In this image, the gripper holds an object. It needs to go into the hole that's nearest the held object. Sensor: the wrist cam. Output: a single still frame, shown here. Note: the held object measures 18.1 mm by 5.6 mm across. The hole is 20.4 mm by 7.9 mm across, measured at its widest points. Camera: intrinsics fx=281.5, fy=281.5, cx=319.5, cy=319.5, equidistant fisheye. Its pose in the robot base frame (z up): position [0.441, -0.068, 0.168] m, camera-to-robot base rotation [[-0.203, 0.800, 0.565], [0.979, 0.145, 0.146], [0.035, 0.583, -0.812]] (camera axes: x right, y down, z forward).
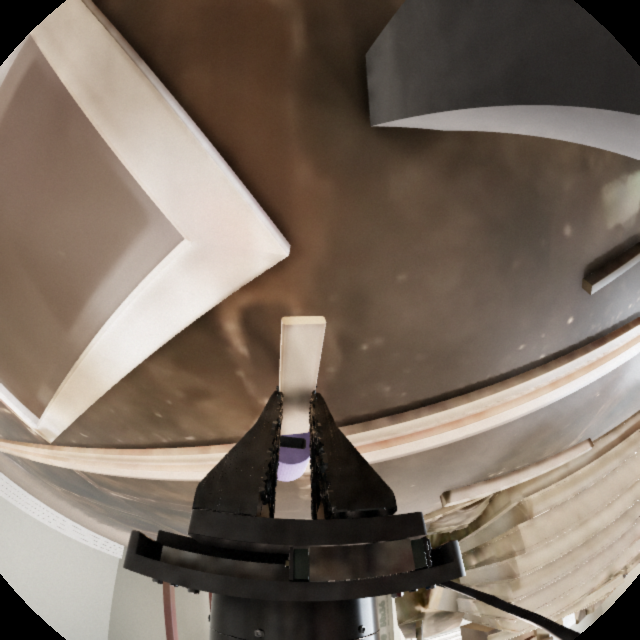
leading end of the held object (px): (293, 430)
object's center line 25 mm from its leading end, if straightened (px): (299, 406)
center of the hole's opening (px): (289, 442)
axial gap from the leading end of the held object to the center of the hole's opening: 20.5 mm
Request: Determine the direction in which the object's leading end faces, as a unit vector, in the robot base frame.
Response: [1.00, 0.09, 0.02]
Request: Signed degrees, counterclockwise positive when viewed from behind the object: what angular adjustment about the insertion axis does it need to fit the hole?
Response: -11
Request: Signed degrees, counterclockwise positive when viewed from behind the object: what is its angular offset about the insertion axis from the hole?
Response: +11
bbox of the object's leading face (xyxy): [277, 425, 308, 435]
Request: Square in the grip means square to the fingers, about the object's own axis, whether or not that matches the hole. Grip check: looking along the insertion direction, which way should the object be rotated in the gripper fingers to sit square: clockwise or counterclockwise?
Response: Clockwise
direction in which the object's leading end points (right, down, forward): [-0.12, 0.82, 0.56]
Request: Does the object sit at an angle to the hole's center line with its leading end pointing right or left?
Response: right
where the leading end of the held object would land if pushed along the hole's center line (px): (289, 445)
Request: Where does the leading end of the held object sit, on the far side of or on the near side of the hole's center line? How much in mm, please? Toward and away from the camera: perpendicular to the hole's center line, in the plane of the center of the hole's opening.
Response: near side, 2.8 mm
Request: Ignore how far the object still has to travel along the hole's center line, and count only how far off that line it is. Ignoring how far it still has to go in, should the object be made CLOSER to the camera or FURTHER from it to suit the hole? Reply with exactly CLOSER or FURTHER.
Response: FURTHER
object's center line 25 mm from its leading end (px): (295, 405)
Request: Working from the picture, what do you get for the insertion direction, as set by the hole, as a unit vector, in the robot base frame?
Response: [1.00, 0.00, 0.00]
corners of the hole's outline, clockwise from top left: (274, 435), (304, 438), (304, 448), (273, 445)
